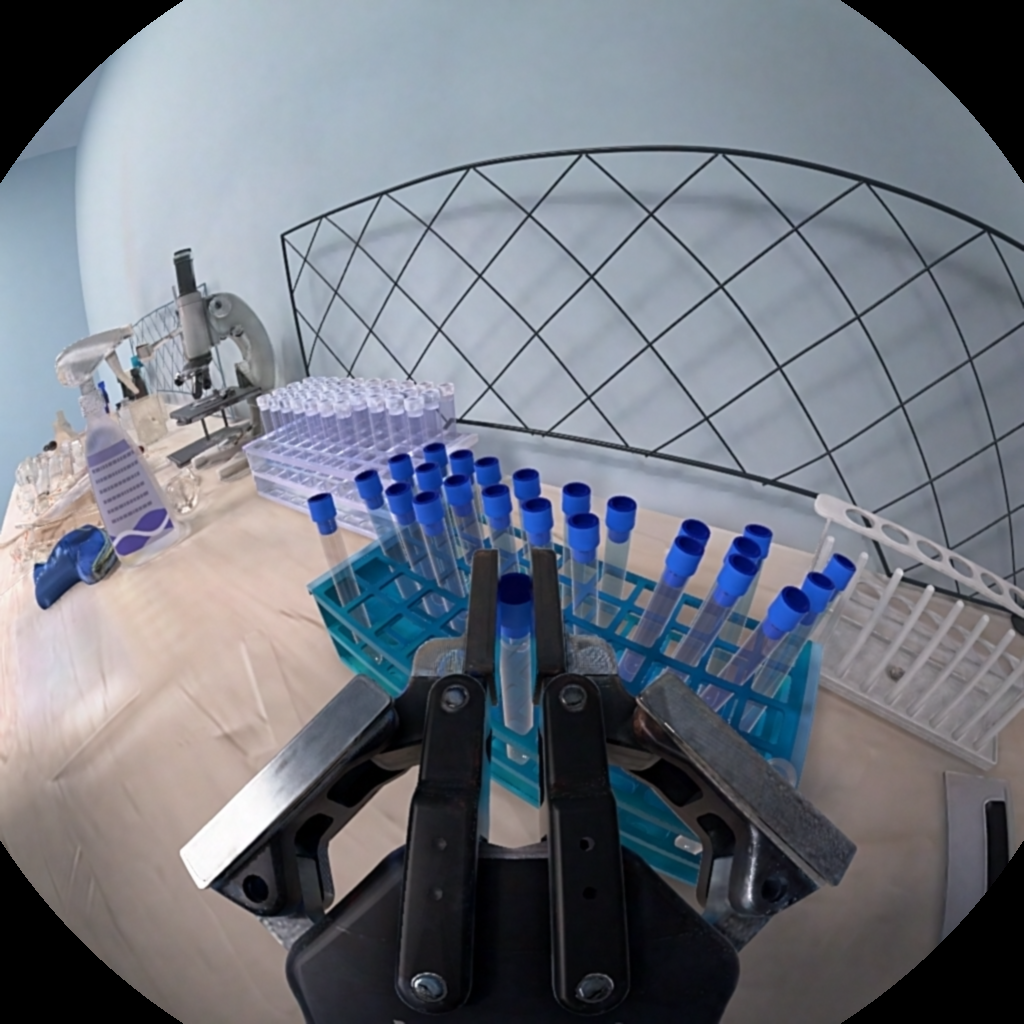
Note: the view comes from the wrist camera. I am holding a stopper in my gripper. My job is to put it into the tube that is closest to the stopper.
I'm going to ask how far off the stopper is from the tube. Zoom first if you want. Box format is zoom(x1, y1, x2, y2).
zoom(470, 570, 570, 670)
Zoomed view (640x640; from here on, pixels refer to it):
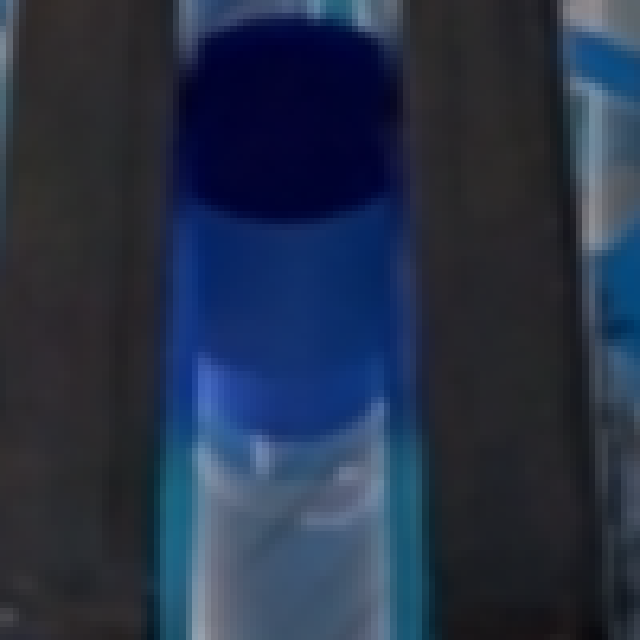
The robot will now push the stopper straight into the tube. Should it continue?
No. Tilt the stopper's back end 3.4° farther from the camera, pivoting on its lower end. Then slide it straight in.
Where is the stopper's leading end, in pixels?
(293, 373)
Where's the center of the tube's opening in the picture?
(292, 407)
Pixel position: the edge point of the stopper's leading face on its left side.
(192, 376)
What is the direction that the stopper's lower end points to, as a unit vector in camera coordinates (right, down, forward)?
[0.02, 0.81, 0.58]
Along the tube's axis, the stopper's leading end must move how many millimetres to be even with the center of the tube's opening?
3 mm
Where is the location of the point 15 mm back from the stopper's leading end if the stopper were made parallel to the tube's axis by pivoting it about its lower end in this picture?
(286, 157)
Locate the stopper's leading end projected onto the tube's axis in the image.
(291, 372)
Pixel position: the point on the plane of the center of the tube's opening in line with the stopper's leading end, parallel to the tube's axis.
(294, 408)
